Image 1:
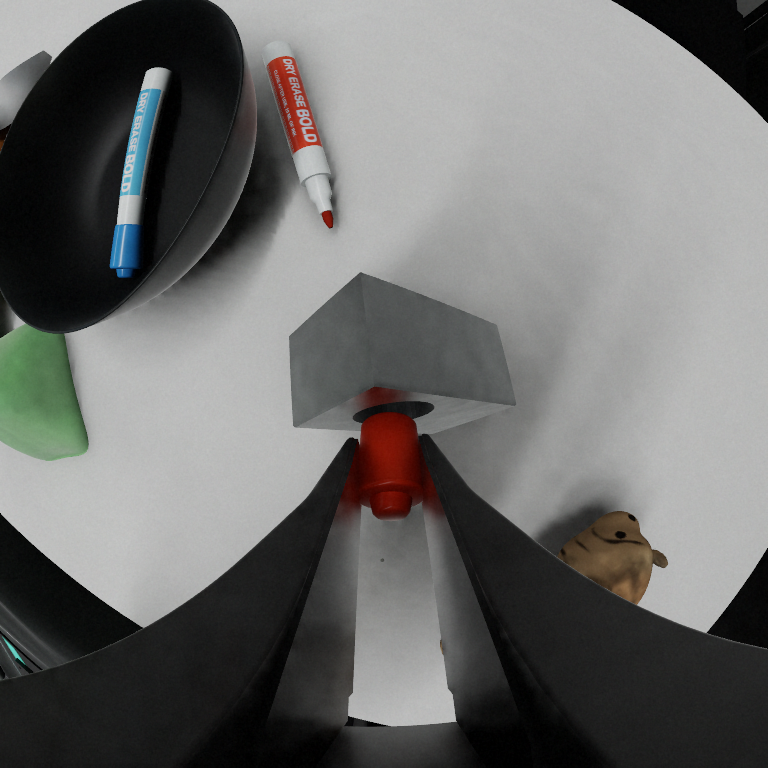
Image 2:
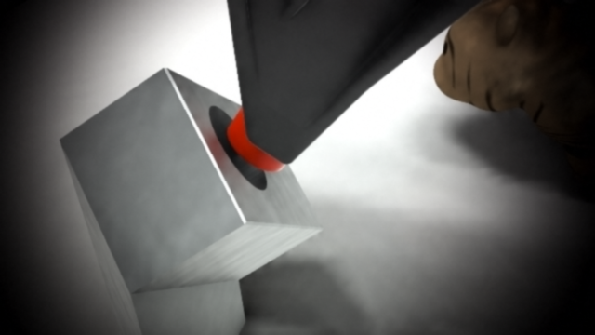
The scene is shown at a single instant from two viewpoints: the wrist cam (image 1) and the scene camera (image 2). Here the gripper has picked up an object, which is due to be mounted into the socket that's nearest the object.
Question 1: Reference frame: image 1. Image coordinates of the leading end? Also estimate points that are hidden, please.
(388, 427)
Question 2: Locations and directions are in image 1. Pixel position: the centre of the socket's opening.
(393, 413)
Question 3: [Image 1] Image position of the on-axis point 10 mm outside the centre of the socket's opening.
(398, 446)
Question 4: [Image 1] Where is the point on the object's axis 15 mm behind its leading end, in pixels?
(390, 471)
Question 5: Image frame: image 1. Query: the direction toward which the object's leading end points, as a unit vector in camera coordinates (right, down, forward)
[-0.02, -0.77, 0.64]
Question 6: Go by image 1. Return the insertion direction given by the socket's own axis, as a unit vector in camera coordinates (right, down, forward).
[-0.13, -0.94, 0.32]
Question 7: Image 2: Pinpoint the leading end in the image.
(254, 148)
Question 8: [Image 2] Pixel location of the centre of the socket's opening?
(238, 147)
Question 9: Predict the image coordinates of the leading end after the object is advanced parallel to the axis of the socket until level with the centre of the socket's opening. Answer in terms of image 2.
(242, 156)
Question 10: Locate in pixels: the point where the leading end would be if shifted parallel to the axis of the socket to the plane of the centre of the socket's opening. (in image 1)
(387, 415)
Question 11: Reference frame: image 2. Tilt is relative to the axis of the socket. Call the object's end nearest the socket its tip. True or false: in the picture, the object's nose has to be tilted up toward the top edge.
True
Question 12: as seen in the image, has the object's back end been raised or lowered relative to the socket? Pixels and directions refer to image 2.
it's been raised.
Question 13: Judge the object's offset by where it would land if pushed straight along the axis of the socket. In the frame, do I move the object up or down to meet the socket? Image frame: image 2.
up
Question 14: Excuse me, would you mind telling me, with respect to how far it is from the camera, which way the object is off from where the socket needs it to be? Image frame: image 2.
Too near the camera
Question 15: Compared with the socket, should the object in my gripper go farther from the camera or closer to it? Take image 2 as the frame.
It should go farther from the camera.
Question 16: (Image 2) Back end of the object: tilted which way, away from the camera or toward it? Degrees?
Toward the camera, 14°
